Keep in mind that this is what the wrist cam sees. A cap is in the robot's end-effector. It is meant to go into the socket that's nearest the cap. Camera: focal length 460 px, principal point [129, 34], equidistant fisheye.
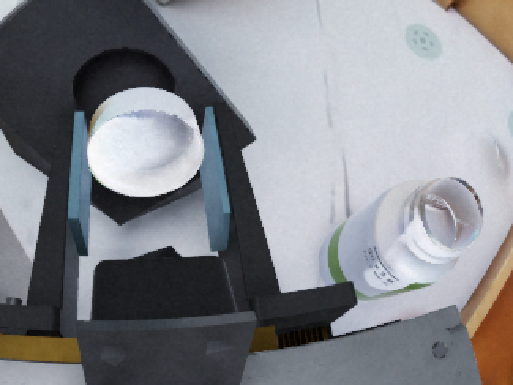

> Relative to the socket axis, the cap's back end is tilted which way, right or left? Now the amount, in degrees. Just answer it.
1° left
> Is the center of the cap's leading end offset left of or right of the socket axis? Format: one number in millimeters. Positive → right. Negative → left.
6
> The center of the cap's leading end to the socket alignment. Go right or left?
Left
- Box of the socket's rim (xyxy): [70, 48, 177, 141]
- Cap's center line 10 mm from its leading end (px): [144, 149]
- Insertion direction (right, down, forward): [-0.02, -0.35, 0.94]
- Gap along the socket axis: 15 mm
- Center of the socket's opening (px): [123, 97]
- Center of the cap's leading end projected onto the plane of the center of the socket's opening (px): [141, 110]
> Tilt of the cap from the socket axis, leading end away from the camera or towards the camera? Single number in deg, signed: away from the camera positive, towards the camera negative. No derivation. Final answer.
-6
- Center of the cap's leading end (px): [143, 131]
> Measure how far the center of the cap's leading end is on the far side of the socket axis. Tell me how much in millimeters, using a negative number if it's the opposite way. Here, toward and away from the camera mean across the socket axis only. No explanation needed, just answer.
6
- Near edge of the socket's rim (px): [120, 48]
